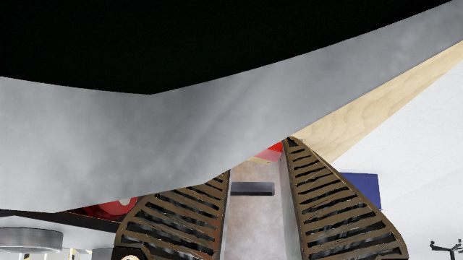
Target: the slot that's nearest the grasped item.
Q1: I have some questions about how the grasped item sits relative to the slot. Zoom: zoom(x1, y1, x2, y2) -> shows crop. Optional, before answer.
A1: zoom(200, 120, 300, 220)
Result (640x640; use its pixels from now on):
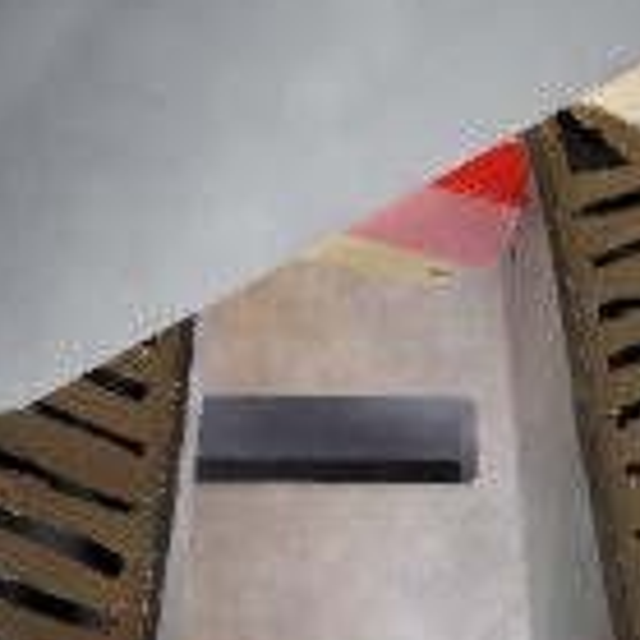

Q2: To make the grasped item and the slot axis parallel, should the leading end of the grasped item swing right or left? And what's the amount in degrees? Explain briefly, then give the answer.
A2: Leading end at (340, 245)
10 mm back along its center line: (349, 209)
If it were straight, that would be at (343, 192)
The difference has a component of 5.7 px right
At about 18.97 px/mm, that's 5.7 / 18.97 = 0.3 mm
Its back end leans asin(0.3 / 10) = 2° that way, so its leading end points left
So: right, 2°

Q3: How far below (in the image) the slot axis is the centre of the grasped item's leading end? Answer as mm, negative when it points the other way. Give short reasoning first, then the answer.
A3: Leading end at (340, 245), slot at (320, 439)
Gap along the axis ≈ 9.7 mm
Pushed straight in, it lands at (336, 291)
Its miss has a component of 147.8 px up in the image
Scale that way ≈ 16.84 px/mm
Offset = 147.8 / 16.84 = 8.8 mm
So: -8.8

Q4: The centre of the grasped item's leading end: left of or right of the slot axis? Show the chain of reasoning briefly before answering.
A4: Leading end at (340, 245), slot at (320, 439)
Gap along the axis ≈ 9.7 mm
Pushed straight in, it lands at (336, 291)
Its miss has a component of 17.8 px right
Scale that way ≈ 17.3 px/mm
Offset = 17.8 / 17.3 = 1.0 mm
So: right

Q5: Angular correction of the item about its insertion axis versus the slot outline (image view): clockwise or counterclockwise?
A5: counterclockwise

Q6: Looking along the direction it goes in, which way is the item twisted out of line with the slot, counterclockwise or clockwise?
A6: It's twisted 14° clockwise out of line.
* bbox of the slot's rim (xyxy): [164, 394, 477, 484]
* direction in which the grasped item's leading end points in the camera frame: [-0.01, 0.24, 0.97]
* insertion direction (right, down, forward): [0.02, 0.33, 0.94]
